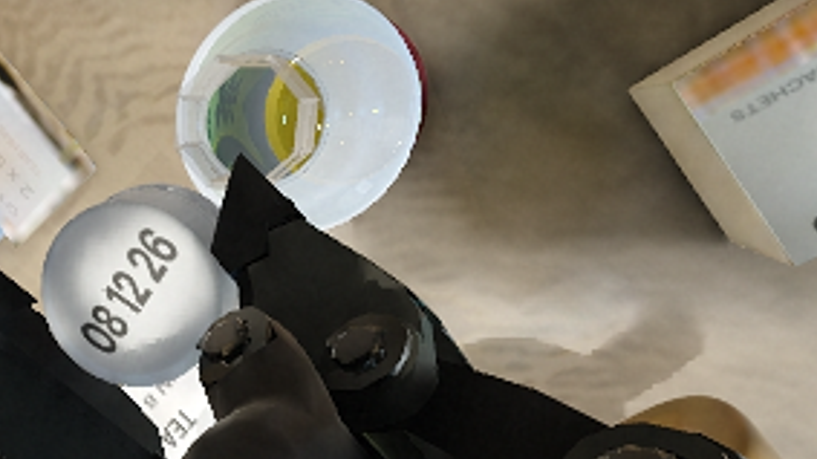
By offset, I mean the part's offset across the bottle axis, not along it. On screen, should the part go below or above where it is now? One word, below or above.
above

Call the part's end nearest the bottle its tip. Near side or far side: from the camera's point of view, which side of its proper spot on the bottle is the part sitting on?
Far side

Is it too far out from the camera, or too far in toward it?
Too far out from the camera, 18.6 mm.

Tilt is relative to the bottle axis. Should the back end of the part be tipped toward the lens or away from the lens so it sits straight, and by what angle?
Away from the lens, 3°

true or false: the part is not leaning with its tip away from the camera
false
